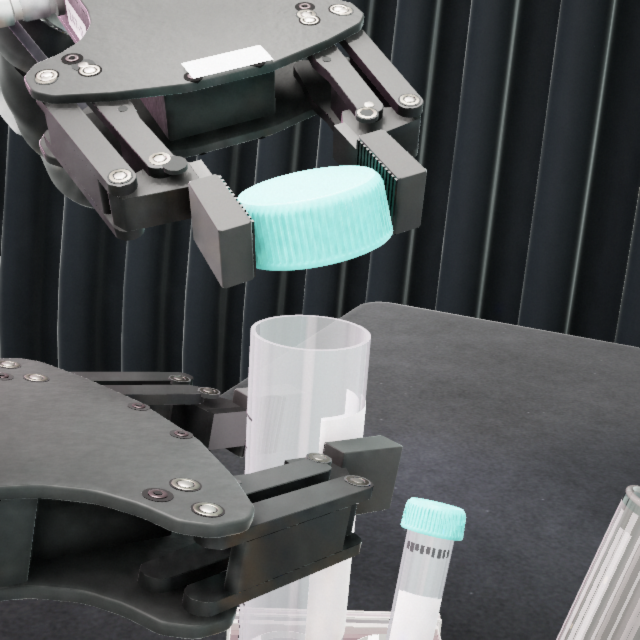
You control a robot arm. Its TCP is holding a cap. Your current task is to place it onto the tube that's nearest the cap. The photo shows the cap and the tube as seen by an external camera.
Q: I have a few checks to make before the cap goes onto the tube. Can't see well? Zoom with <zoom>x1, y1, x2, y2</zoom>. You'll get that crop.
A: <zoom>140, 130, 430, 420</zoom>
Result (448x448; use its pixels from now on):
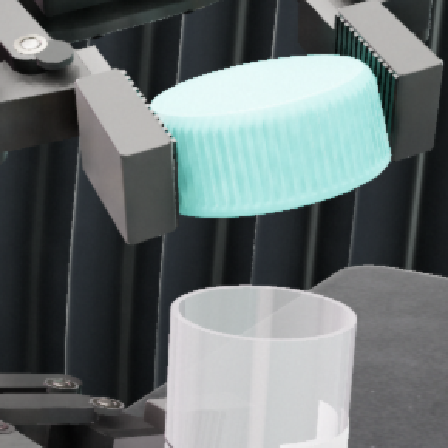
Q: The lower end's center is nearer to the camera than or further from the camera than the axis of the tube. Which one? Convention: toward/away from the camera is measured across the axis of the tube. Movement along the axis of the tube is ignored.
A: nearer
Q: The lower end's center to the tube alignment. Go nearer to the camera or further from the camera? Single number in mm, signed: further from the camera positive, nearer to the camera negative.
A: +1.7
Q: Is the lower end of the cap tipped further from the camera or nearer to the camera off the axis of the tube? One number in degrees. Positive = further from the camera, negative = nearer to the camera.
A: +4
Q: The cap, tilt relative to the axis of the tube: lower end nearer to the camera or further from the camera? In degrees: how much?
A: further, 4°
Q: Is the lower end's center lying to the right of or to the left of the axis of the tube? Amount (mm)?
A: right, 0.3 mm
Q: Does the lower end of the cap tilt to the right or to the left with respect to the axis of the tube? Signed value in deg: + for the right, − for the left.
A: +14
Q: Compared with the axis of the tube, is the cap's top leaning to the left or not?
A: yes
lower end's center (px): (274, 176)
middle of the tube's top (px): (264, 311)
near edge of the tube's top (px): (262, 341)
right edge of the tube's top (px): (357, 316)
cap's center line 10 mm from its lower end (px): (261, 110)
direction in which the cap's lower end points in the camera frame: [0.18, 0.92, 0.35]
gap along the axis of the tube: 21.1 mm
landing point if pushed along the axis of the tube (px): (266, 314)
